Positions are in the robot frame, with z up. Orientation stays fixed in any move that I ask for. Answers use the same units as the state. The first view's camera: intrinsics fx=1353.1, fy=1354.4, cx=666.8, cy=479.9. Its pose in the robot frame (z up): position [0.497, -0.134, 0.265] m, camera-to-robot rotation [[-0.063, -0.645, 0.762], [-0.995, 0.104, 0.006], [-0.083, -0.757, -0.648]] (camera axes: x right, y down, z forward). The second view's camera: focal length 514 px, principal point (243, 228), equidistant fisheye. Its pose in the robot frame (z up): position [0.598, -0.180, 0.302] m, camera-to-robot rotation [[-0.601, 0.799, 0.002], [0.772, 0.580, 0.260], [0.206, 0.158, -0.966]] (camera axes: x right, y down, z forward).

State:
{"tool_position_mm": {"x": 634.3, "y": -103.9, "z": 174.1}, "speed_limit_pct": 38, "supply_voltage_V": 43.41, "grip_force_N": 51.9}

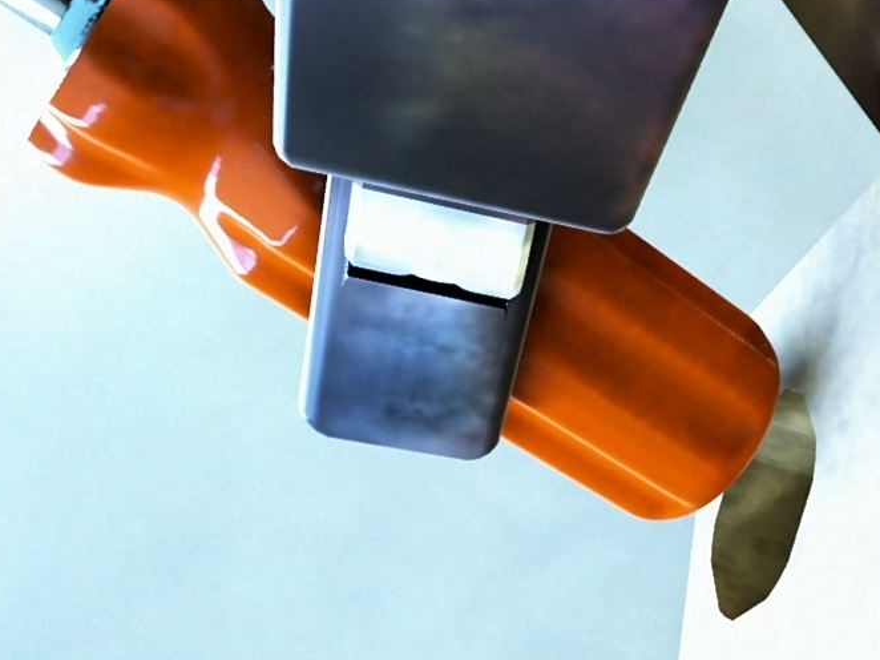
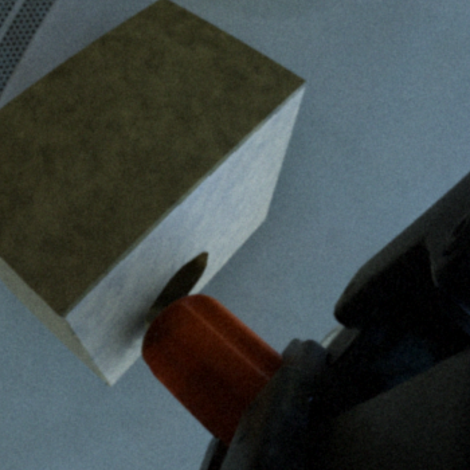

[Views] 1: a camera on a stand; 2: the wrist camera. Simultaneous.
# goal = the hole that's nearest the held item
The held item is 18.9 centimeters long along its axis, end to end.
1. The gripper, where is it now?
{"x": 634.3, "y": -103.9, "z": 174.1}
